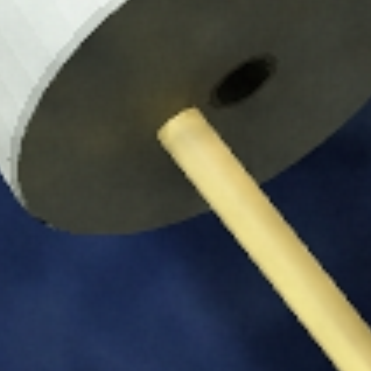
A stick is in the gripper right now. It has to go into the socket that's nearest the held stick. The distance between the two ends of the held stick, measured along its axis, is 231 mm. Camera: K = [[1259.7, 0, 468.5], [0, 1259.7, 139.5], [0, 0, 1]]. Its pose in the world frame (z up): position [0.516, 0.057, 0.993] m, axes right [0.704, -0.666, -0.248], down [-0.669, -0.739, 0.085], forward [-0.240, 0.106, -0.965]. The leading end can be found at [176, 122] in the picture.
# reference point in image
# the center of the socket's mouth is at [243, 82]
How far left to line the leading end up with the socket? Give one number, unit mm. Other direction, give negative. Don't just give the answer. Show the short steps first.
Leading end at [176, 122], socket at [243, 82]
Gap along the axis ≈ 1.4 mm
Pushed straight in, it lands at [167, 109]
Its miss has a component of 77.8 px left
Scale that way ≈ 12.4 px/mm
Offset = 77.8 / 12.4 = 6.3 mm
Answer: -6.3

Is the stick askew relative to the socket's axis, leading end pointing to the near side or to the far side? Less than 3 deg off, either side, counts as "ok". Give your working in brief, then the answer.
If it were straight, the stick would be seen about 62° from end-on
It's seen about 77° from end-on
Its back end leans 77 - 62 = 15° to the far side, so its leading end points to the near side
Answer: Near side

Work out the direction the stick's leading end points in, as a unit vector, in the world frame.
[0.05, 1.00, 0.02]

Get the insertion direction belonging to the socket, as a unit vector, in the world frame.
[0.00, 0.97, -0.25]

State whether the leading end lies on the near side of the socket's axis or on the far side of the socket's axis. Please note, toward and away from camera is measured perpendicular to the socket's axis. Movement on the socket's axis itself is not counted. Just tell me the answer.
Near side

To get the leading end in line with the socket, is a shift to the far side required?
Yes

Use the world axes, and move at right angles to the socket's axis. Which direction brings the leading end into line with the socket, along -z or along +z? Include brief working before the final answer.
Move right ≈ 6.3 mm, along [0.91, -0.10, -0.39]
Move to the far side ≈ 3.3 mm, along [-0.40, -0.22, -0.89]
z: 6.3 × -0.39 + 3.3 × -0.89 = -5.4 mm
Answer: -z

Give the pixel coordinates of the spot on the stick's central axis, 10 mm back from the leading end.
[254, 219]

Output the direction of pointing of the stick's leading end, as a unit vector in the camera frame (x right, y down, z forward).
[-0.64, -0.77, 0.07]

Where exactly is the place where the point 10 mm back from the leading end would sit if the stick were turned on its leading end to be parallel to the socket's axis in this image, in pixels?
[242, 217]
